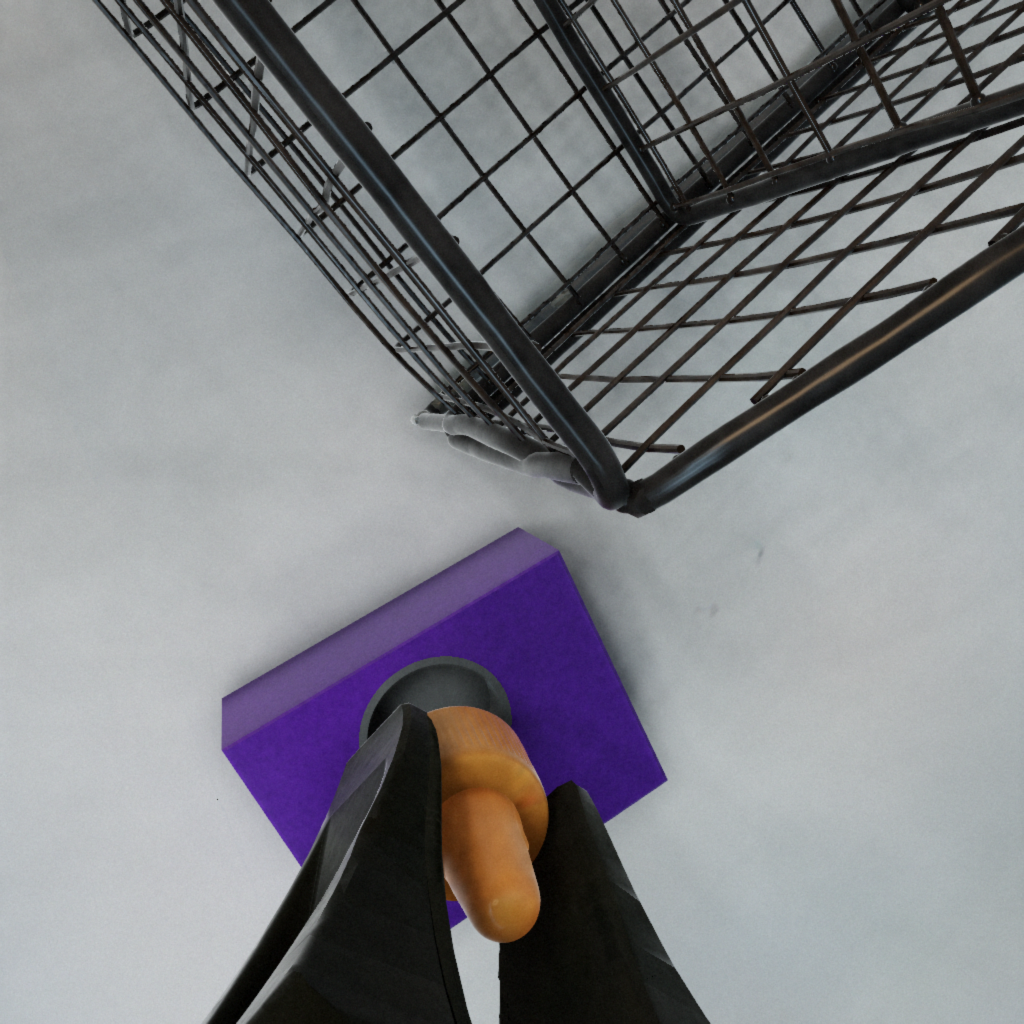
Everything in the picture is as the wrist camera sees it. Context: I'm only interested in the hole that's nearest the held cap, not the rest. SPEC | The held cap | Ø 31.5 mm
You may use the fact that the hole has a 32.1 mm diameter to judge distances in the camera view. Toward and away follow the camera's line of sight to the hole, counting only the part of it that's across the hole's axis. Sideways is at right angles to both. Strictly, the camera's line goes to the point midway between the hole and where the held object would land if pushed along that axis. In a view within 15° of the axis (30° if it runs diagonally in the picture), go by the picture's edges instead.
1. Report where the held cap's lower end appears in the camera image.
(451, 777)

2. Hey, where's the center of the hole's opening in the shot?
(437, 731)

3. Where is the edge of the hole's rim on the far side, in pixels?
(467, 784)

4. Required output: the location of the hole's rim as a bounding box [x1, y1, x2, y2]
[367, 664, 504, 796]

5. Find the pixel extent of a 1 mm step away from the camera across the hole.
3.9

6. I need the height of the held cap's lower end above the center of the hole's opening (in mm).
20.9

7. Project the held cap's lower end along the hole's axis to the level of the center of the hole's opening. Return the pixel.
(427, 734)

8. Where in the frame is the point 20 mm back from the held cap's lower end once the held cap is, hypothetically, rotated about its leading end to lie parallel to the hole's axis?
(479, 829)

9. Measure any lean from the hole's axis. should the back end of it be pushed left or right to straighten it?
right

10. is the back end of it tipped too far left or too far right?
left

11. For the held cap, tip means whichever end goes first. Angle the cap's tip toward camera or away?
toward

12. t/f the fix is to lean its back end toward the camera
false

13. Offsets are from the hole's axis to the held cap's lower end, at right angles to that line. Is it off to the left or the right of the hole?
left
